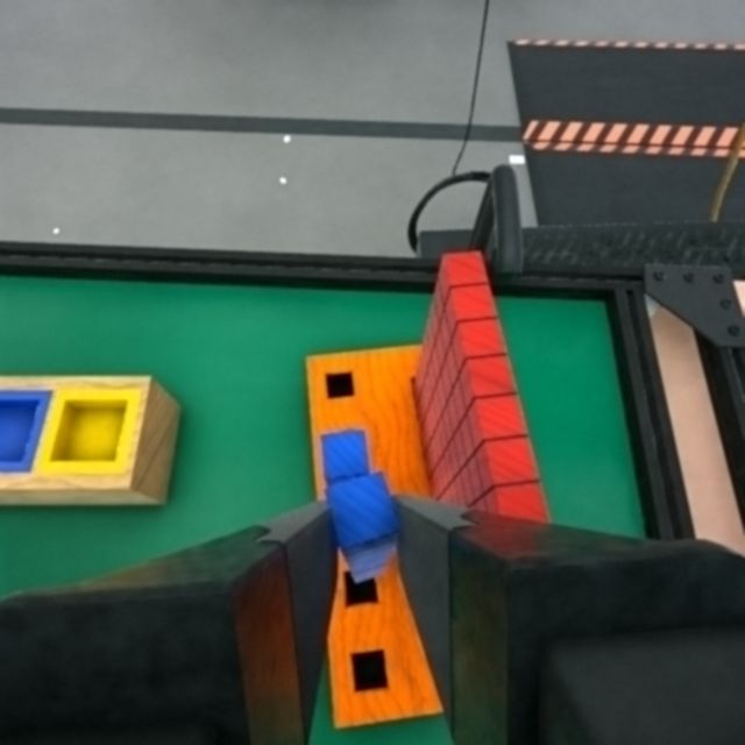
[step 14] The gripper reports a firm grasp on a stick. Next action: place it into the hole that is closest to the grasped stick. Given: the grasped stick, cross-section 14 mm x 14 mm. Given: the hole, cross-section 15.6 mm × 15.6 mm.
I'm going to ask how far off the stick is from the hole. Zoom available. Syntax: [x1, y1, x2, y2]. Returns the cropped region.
[310, 520, 450, 660]
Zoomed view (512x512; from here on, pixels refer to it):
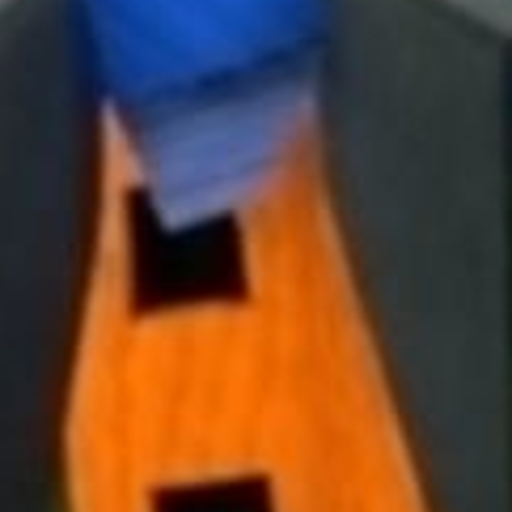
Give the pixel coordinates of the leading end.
(202, 157)
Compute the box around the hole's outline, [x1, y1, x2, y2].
[119, 168, 254, 317]
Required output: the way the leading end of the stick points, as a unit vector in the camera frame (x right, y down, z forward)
[-0.01, 0.44, 0.90]
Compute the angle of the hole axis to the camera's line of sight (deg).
1
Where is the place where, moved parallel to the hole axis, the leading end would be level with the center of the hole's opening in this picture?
(202, 162)
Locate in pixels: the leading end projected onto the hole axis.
(185, 241)
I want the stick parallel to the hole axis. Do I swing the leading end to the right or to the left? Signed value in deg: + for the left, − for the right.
0
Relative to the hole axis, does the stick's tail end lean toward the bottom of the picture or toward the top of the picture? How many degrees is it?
2° up
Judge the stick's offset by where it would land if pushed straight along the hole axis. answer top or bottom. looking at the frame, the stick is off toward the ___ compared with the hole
top
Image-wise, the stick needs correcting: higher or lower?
Lower
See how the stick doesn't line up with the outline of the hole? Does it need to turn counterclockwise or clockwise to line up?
clockwise
